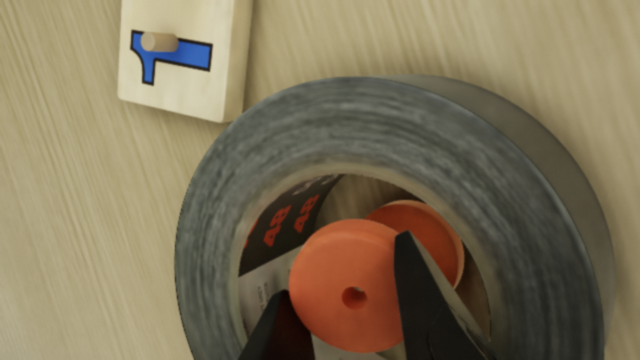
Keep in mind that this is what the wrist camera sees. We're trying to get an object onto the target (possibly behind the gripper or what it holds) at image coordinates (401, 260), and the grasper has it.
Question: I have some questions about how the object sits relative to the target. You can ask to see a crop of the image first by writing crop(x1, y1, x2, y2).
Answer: crop(240, 110, 490, 360)
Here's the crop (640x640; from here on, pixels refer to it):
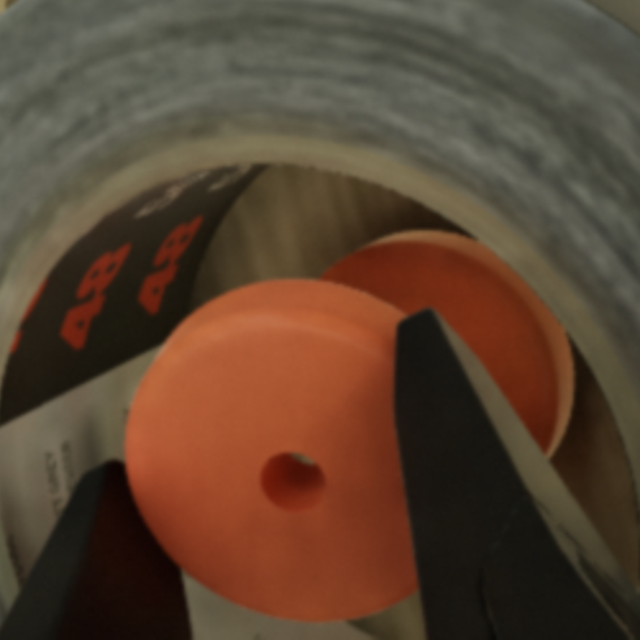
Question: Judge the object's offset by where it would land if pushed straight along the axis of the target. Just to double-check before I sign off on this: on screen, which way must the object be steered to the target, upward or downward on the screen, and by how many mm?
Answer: Downward, 4.2 mm
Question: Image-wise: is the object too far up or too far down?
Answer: Too far up
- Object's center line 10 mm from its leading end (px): (290, 476)
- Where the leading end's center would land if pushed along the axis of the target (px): (414, 353)
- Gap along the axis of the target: 32.5 mm
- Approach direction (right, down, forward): [0.47, -0.16, 0.87]
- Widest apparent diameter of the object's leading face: 338 px
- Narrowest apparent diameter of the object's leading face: 292 px
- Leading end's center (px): (309, 430)
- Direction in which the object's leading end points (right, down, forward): [0.25, -0.33, 0.91]
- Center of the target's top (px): (413, 385)
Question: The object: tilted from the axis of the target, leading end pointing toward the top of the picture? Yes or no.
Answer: Yes
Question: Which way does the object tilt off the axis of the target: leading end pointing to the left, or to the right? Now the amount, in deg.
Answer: 13° left
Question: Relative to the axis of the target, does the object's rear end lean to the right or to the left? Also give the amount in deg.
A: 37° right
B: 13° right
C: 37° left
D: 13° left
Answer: B
